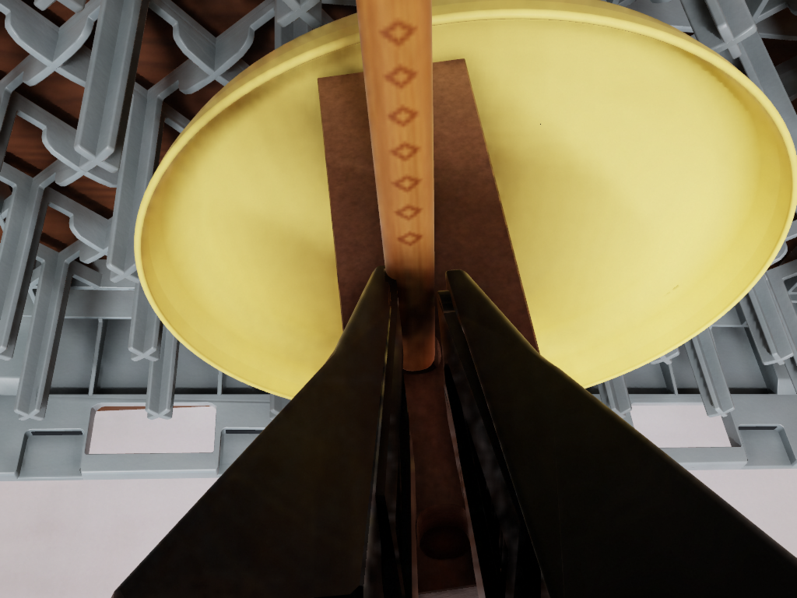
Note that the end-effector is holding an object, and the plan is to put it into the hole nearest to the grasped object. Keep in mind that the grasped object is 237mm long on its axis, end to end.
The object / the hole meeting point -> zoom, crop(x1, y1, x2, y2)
crop(360, 270, 520, 430)
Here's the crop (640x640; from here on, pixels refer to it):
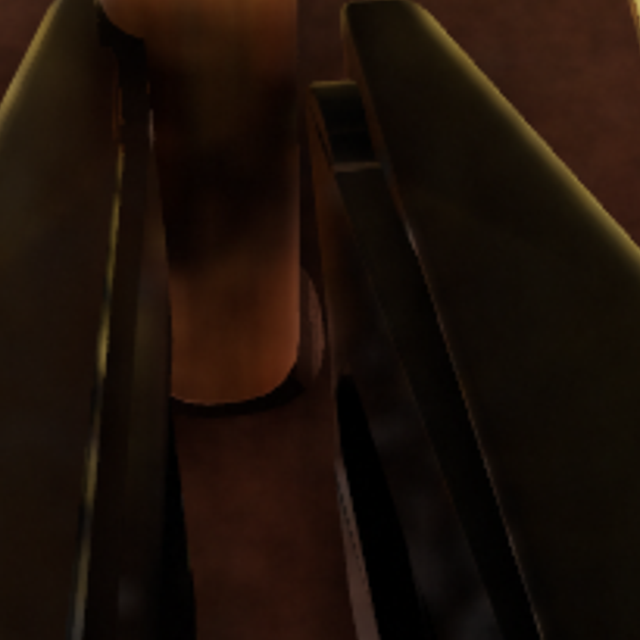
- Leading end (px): (219, 344)
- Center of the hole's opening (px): (224, 329)
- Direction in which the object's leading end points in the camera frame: [0.05, 0.54, 0.84]
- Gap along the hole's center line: 3.1 mm
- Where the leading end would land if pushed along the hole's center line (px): (222, 377)
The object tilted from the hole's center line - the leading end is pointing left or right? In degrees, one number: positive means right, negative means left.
-0.9
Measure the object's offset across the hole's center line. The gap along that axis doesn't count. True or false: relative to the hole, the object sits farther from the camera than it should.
False
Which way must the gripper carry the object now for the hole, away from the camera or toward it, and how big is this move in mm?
Away from the camera, 2.5 mm.
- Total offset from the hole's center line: 2.5 mm
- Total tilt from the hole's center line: 0.9°
